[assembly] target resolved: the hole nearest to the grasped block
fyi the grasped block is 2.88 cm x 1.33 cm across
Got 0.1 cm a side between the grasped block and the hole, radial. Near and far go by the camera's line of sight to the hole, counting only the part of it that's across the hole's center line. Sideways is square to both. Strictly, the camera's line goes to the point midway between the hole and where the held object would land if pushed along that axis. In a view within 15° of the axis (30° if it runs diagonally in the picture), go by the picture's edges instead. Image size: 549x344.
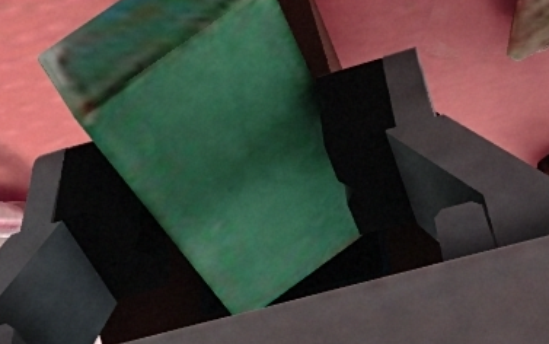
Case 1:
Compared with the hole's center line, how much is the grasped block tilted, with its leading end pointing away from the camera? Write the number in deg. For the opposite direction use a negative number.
0
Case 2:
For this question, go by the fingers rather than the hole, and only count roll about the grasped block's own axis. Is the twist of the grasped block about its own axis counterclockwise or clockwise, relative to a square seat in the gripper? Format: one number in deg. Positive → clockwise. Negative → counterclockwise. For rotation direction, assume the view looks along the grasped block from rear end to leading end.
-25
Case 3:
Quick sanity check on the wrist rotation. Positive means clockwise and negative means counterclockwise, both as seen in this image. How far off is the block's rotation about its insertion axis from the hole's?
-27°
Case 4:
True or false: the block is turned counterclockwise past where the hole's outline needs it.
True
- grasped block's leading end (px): [290, 248]
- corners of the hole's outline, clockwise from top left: [204, 233], [370, 194], [383, 271], [208, 310]
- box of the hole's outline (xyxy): [204, 194, 383, 310]
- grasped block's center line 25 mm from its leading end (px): [244, 173]
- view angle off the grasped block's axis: 32°
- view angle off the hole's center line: 32°
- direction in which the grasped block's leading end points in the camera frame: [0.29, 0.55, 0.79]
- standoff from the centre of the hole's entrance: 1.1 mm
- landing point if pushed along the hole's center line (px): [292, 251]
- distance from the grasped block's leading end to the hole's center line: 0.3 mm
